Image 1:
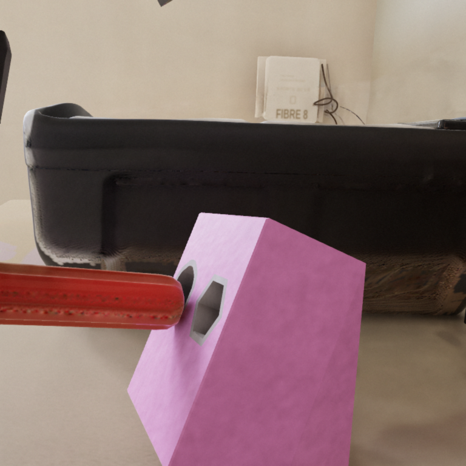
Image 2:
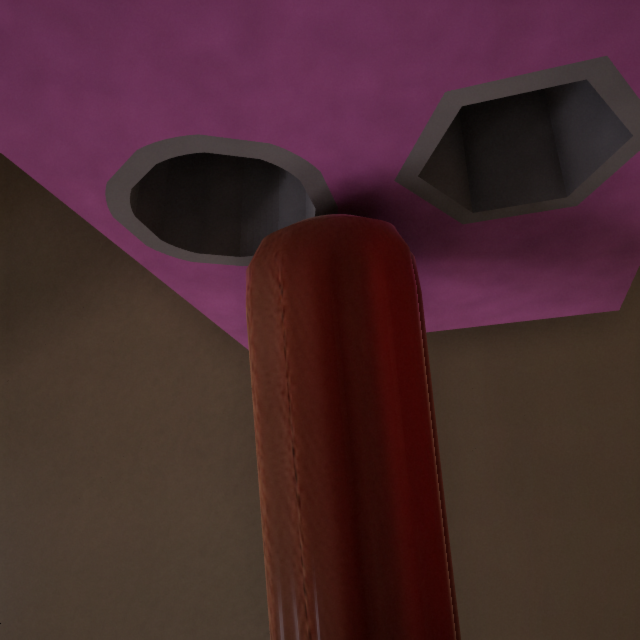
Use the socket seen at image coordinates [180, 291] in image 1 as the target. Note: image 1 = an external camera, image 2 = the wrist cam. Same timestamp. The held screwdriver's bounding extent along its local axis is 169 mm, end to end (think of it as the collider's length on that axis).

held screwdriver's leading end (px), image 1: x=182, y=303
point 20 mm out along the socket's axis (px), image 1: x=127, y=271
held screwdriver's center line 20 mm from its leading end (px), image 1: x=121, y=300
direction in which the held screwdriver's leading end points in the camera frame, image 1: [0.92, 0.10, 0.37]
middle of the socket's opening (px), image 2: x=224, y=212
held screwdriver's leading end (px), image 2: x=326, y=221
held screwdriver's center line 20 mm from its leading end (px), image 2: x=345, y=414
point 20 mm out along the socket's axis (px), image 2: x=212, y=395
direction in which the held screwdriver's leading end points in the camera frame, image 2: [-0.09, -0.99, 0.12]
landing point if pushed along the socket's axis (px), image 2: x=326, y=210
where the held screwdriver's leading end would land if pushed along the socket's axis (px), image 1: x=185, y=304
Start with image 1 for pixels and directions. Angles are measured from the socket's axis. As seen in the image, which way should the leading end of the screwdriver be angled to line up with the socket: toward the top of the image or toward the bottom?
bottom
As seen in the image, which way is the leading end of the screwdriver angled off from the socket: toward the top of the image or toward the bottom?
top
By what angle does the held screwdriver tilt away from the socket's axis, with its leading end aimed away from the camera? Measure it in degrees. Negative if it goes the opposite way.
-1
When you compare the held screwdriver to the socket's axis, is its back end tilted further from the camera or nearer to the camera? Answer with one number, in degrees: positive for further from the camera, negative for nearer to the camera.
1
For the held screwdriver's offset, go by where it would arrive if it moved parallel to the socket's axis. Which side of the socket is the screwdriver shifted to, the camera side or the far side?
The camera side, 10 mm.
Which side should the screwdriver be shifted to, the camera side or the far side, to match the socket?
The far side, 10 mm.
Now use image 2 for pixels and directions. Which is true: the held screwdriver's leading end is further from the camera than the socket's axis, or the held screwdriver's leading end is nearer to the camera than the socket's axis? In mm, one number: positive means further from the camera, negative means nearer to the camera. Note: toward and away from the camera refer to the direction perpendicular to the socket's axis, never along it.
-1
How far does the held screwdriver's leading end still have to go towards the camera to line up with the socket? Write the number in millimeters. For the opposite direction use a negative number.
-1
